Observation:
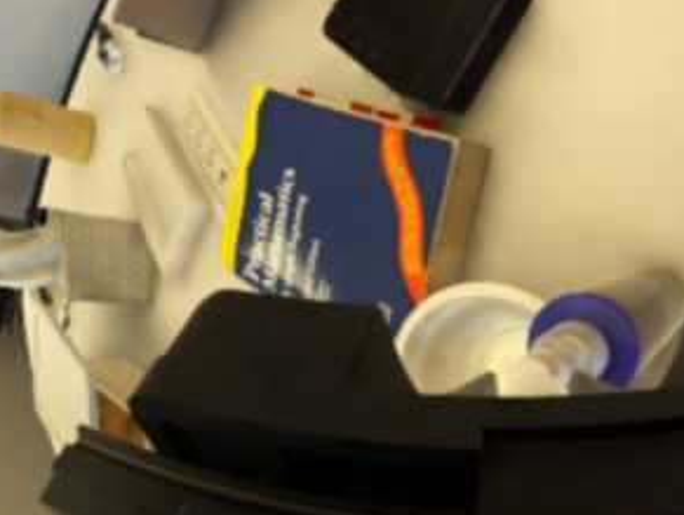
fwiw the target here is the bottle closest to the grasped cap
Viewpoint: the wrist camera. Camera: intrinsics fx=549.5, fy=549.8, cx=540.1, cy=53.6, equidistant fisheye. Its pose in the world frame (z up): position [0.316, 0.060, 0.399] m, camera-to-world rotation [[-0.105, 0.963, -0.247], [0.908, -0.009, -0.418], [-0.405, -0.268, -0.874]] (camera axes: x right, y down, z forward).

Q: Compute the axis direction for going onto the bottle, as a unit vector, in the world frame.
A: [0.00, 0.00, -1.00]
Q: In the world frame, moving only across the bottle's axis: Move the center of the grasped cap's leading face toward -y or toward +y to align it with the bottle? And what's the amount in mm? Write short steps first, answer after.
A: Move to the right ≈ -10.0 mm, along [-0.11, 0.99, 0.00]
Move toward the bottom of the picture ≈ -2.1 mm, along [0.99, 0.11, 0.00]
y: -10.0 × 0.99 + -2.1 × 0.11 = -10.1 mm
So: -y, 10.1 mm
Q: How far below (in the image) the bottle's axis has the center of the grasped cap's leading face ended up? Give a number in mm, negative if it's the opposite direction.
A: +2.1
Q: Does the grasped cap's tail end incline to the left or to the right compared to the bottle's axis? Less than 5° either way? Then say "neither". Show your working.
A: Leading end at (534, 405)
10 mm back along its center line: (535, 411)
If it were straight, that would be at (520, 414)
The difference has a component of 13.0 px to the right
At about 3.14 px/mm, that's 13.0 / 3.14 = 4.1 mm
Its tail end leans asin(4.1 / 10) = 24° that way, so its leading end points to the left
So: Right
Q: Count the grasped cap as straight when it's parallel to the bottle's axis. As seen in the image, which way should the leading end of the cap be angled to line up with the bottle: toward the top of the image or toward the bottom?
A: top
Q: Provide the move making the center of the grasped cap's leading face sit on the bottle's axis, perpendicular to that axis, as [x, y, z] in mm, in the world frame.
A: [-1.0, -10.2, 0.0]
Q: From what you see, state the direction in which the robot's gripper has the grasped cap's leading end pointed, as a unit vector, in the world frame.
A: [0.20, -0.39, -0.90]
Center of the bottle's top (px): (529, 381)
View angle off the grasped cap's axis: 11°
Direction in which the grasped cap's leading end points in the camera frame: [-0.01, 0.43, 0.90]
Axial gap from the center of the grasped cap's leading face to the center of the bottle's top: 17.5 mm
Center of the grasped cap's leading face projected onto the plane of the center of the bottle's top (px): (556, 390)
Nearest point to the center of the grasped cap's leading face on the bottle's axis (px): (505, 394)
